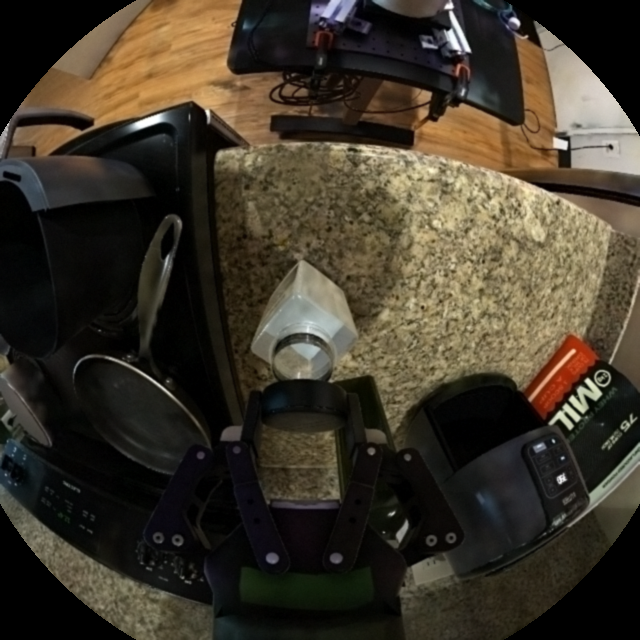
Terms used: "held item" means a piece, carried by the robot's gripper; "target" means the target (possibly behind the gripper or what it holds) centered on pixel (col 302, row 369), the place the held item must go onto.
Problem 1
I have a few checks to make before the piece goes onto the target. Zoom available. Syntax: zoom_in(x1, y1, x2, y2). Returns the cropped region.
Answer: zoom_in(230, 290, 380, 440)
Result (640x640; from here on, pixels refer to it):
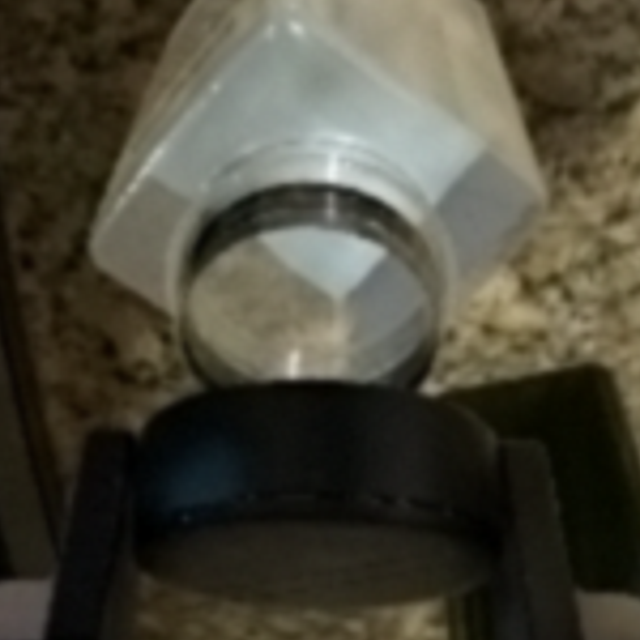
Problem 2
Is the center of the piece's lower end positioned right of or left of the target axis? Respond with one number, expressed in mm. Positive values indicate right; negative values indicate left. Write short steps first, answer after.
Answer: Leading end at [317, 452], target at [308, 338]
Gap along the axis ≈ 30.6 mm
Pushed straight on, it lands at [321, 334]
Its miss has a component of 12.1 px right
Scale that way ≈ 5.68 px/mm
Offset = 12.1 / 5.68 = 2.1 mm
Answer: 2.1
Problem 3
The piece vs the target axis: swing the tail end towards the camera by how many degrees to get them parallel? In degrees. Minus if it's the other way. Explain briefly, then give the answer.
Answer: Leading end at [317, 452]
10 mm back along its center line: [316, 513]
If it were straight, that would be at [316, 498]
The difference has a component of 20.6 px away from the camera
At about 4.67 px/mm, that's 20.6 / 4.67 = 4.4 mm
Its tail end leans asin(4.4 / 10) = 26° that way, so its leading end points towards the camera
Answer: 26
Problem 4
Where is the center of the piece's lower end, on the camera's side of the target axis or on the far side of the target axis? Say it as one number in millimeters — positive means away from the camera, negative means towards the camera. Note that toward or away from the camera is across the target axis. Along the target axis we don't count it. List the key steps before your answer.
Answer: Leading end at [317, 452], target at [308, 338]
Gap along the axis ≈ 30.6 mm
Pushed straight on, it lands at [321, 334]
Its miss has a component of 4.2 px towards the camera
Scale that way ≈ 4.53 px/mm
Offset = 4.2 / 4.53 = 0.9 mm
Answer: -0.9
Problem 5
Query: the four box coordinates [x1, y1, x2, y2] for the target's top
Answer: [170, 219, 447, 441]
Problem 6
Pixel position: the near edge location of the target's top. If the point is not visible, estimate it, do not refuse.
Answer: [313, 219]
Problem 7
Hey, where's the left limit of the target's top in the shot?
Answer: [170, 331]
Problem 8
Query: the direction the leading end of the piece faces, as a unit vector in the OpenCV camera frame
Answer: [-0.01, -0.79, 0.62]
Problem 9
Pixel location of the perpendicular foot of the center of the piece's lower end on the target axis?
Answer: [303, 456]
